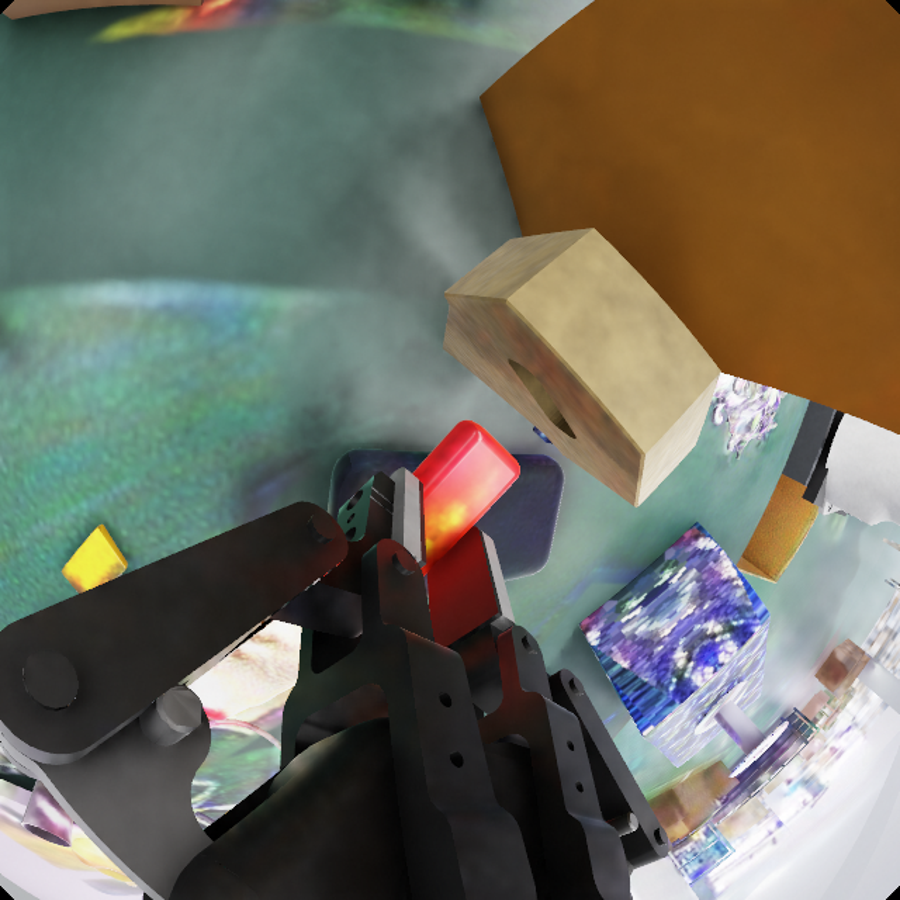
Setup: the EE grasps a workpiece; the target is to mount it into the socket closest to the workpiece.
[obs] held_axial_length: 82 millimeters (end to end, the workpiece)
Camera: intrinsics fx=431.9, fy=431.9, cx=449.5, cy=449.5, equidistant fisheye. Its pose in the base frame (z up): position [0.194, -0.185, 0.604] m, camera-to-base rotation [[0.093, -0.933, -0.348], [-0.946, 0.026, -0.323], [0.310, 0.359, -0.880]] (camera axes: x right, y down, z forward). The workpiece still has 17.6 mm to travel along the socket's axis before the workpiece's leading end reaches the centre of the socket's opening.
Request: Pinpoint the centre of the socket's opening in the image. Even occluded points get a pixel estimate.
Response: [543, 400]
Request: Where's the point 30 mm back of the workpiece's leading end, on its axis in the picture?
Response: [429, 516]
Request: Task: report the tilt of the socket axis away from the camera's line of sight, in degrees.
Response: 77 degrees
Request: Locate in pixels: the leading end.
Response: [497, 441]
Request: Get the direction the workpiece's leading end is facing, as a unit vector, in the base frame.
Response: [0.77, -0.64, -0.01]
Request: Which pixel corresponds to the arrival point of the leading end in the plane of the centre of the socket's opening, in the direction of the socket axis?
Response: [540, 401]
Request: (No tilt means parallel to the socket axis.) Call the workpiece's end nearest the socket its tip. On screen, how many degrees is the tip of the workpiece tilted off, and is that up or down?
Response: 5°, up
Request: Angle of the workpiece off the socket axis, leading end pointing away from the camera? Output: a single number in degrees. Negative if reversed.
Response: -3
